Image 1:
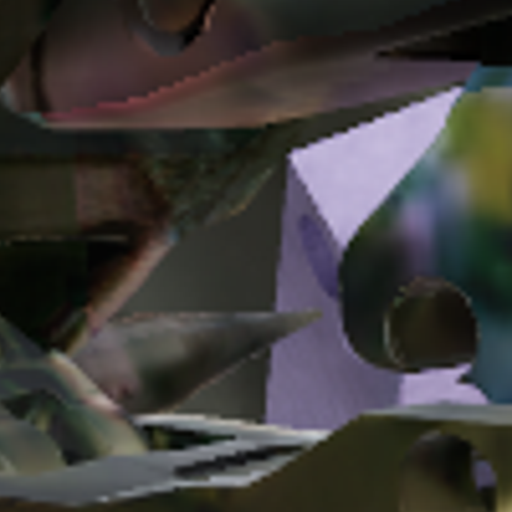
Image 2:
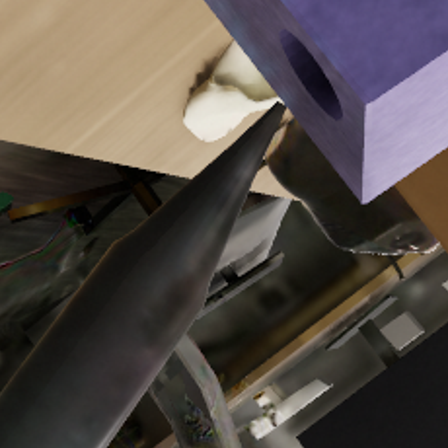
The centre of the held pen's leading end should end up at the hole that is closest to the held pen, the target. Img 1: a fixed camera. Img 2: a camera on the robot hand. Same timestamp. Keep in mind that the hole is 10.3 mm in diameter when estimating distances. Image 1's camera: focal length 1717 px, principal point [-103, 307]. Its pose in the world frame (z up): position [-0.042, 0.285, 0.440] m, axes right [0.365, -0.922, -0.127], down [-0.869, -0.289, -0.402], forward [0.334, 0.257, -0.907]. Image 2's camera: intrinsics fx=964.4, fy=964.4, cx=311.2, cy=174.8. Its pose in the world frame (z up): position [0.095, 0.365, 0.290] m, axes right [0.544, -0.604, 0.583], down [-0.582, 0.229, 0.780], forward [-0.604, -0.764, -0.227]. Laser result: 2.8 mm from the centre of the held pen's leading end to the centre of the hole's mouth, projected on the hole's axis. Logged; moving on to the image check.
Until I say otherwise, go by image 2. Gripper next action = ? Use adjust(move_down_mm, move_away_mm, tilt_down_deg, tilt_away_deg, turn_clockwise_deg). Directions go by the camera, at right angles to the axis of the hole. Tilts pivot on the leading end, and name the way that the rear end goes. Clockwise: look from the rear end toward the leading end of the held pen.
adjust(-0.8, -5.9, -20, 4, 0)
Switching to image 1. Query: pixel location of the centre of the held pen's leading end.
[318, 313]
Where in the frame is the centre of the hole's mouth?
[319, 256]
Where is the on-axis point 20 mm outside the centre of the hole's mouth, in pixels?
[154, 322]
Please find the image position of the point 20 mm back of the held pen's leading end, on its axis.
[166, 358]
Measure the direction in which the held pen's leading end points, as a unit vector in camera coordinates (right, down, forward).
[0.90, -0.24, 0.36]
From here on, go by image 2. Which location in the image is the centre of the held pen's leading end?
[281, 104]
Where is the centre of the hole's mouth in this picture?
[310, 75]
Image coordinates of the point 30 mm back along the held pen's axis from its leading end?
[102, 354]
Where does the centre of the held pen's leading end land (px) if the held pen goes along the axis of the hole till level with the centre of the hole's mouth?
[304, 89]
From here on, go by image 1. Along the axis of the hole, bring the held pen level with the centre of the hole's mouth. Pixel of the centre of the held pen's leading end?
[342, 304]
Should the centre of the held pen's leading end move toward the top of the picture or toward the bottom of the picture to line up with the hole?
Up
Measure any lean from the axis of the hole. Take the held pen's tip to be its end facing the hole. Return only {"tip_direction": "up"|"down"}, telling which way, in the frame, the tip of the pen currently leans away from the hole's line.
{"tip_direction": "down"}
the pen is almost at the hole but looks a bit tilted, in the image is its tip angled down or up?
its tip is angled down.
